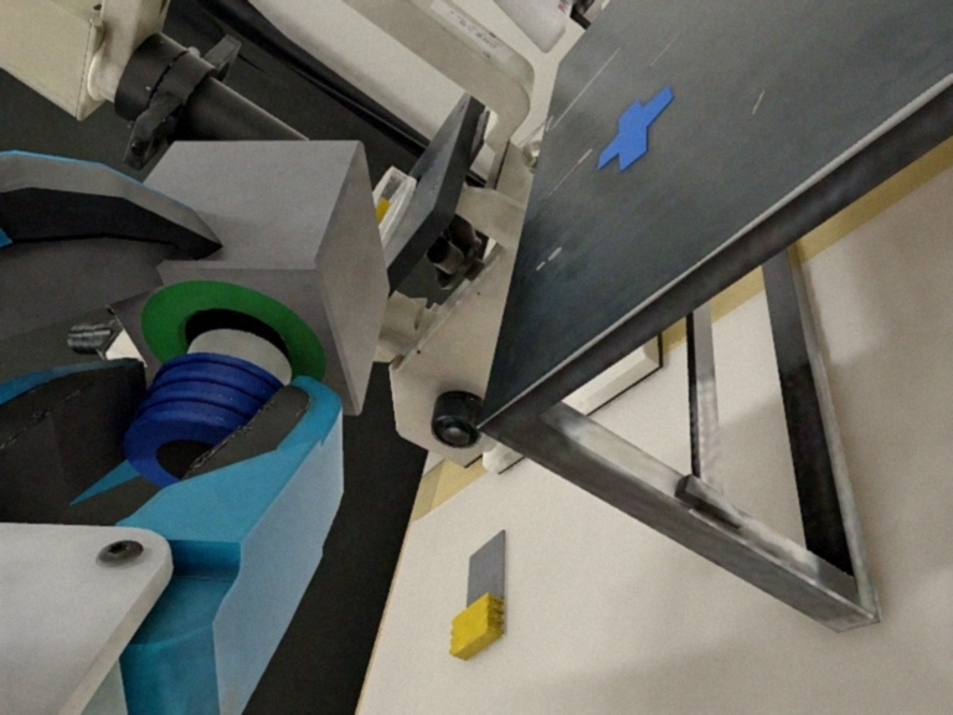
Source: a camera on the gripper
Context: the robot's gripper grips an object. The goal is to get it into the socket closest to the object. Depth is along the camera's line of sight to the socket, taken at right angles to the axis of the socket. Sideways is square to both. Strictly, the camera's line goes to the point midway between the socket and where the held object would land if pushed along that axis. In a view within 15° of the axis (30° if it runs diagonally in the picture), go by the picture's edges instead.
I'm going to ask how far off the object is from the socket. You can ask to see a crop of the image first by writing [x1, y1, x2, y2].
[120, 260, 350, 490]
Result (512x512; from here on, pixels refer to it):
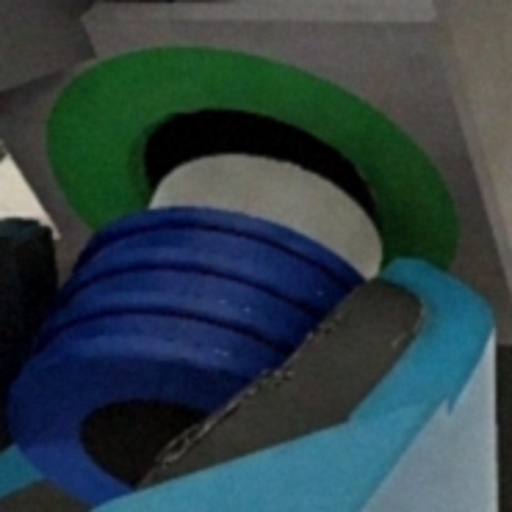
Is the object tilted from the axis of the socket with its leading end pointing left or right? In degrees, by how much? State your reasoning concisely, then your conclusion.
Leading end at (271, 229)
30 mm back along its center line: (202, 397)
If it were straight, that would be at (202, 399)
The difference has a component of 0.2 px left
At about 8.14 px/mm, that's 0.2 / 8.14 = 0.0 mm
Its back end leans asin(0.0 / 30) = 0° that way
Answer: 0°
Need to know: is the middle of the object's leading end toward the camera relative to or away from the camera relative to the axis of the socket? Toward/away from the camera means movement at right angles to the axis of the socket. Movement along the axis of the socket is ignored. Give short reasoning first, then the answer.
Leading end at (271, 229), socket at (256, 198)
Gap along the axis ≈ 3.2 mm
Pushed straight in, it lands at (277, 213)
Its miss has a component of 6.7 px away from the camera
Scale that way ≈ 4.26 px/mm
Offset = 6.7 / 4.26 = 1.6 mm
Answer: away
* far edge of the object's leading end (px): (245, 289)
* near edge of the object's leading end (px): (299, 162)
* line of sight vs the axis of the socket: 52°
